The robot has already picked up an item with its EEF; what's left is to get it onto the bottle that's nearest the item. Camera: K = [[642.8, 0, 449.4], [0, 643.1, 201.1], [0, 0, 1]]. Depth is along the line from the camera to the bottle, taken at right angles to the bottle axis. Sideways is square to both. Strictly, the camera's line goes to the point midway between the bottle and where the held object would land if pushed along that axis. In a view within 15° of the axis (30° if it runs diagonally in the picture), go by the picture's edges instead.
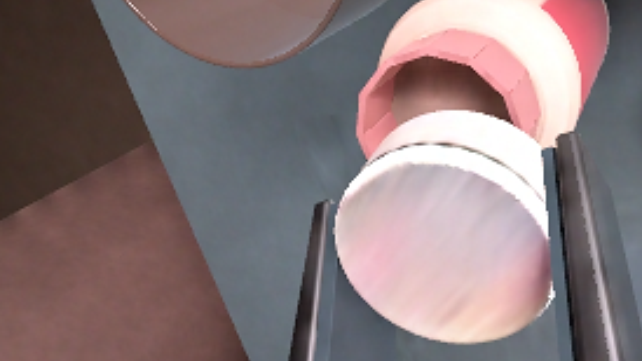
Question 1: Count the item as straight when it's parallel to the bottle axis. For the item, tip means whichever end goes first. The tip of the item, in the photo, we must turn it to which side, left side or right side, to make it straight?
right
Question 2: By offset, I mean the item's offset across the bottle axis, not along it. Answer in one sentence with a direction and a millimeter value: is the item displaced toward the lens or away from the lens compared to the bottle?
It is displaced 6.6 mm away from the lens.
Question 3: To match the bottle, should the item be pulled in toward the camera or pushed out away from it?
Pulled in
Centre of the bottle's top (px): (437, 136)
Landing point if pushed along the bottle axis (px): (469, 196)
